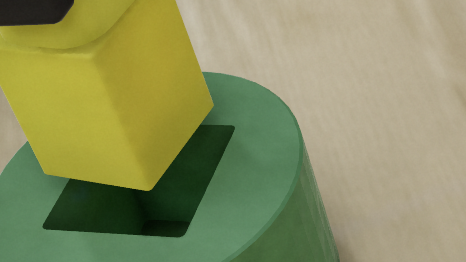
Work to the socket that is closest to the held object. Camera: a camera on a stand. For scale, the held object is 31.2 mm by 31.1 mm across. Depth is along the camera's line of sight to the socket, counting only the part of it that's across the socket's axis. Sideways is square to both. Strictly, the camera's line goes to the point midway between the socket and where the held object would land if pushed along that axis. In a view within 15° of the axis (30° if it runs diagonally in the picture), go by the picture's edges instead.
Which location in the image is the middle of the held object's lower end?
(129, 139)
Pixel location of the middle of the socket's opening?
(140, 176)
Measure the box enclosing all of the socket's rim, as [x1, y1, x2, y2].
[40, 122, 236, 238]
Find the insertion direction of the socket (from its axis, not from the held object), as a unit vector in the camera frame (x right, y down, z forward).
[0.23, 0.72, 0.65]
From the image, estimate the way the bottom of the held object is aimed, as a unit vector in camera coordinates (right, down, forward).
[0.24, 0.74, 0.63]
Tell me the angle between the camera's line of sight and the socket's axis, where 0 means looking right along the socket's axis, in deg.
51
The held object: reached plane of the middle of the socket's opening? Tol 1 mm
No
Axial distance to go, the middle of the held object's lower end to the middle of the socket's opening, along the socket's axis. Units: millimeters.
5.5 mm
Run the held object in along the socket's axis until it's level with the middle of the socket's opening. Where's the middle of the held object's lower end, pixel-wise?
(137, 156)
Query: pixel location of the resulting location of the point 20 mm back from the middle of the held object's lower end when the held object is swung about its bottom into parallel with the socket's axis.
(101, 74)
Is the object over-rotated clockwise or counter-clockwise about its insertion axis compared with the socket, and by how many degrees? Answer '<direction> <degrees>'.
clockwise 9
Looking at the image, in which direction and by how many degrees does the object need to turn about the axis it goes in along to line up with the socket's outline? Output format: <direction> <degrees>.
counterclockwise 9
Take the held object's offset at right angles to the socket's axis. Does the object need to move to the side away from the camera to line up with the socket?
No
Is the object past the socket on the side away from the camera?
Yes
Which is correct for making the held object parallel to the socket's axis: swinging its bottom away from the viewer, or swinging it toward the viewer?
Away
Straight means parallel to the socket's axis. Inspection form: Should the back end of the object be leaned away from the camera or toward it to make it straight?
The back end should be leaned 2° toward the camera.
